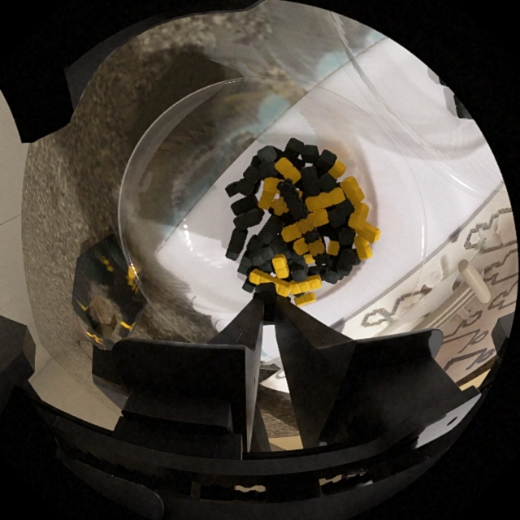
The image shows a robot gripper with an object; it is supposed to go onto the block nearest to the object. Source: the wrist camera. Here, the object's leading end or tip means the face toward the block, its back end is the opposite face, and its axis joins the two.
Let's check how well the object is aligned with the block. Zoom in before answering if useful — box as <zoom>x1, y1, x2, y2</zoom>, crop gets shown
<zoom>240, 210, 350, 320</zoom>
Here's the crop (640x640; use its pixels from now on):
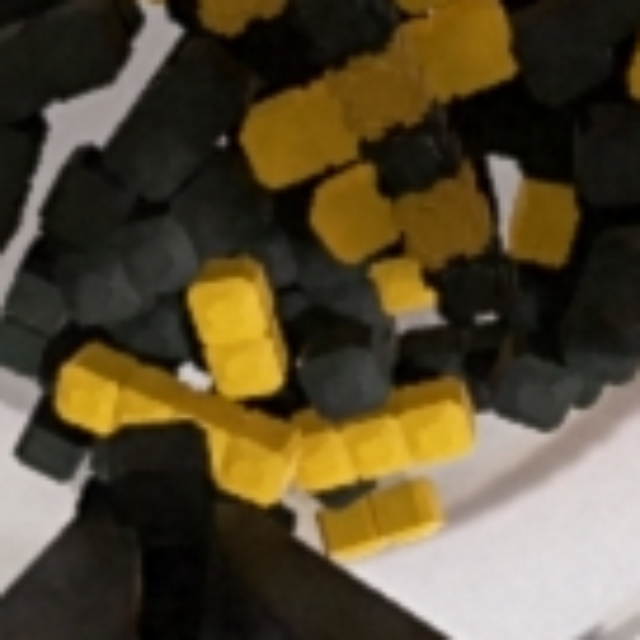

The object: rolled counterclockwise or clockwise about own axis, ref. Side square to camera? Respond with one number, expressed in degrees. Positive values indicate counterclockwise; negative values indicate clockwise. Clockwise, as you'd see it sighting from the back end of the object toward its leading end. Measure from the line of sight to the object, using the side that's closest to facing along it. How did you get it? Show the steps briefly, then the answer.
Across its leading end, its midline runs from (112, 529) to (209, 523)
Square to the camera, that would run from (113, 531) to (209, 521)
So it's rolled about 2° clockwise
Final answer: -2

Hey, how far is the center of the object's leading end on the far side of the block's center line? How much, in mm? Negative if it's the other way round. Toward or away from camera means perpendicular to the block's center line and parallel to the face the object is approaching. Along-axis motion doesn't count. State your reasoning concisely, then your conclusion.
Leading end at (161, 526), block at (233, 343)
Gap along the axis ≈ 31.2 mm
Pushed straight on, it lands at (216, 347)
Its miss has a component of 8.0 px to the far side
Scale that way ≈ 7.92 px/mm
Offset = 8.0 / 7.92 = 1.0 mm
Final answer: +1.0

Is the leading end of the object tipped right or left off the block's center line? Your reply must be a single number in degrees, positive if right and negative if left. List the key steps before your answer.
Leading end at (161, 526)
10 mm back along its center line: (168, 606)
If it were straight, that would be at (137, 601)
The difference has a component of 31.3 px right
At about 12.24 px/mm, that's 31.3 / 12.24 = 2.6 mm
Its back end leans asin(2.6 / 10) = 15° that way, so its leading end points left
Final answer: -15

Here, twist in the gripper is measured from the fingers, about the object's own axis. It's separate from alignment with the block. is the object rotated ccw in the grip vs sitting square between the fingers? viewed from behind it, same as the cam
yes

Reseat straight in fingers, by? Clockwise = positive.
+5°

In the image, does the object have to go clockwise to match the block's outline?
No.

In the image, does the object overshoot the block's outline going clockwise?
Yes.

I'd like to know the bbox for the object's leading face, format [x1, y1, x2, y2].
[105, 417, 210, 622]

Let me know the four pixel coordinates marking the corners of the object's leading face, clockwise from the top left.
(105, 424), (207, 417), (210, 616), (119, 622)

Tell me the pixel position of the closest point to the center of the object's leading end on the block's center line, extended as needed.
(182, 523)
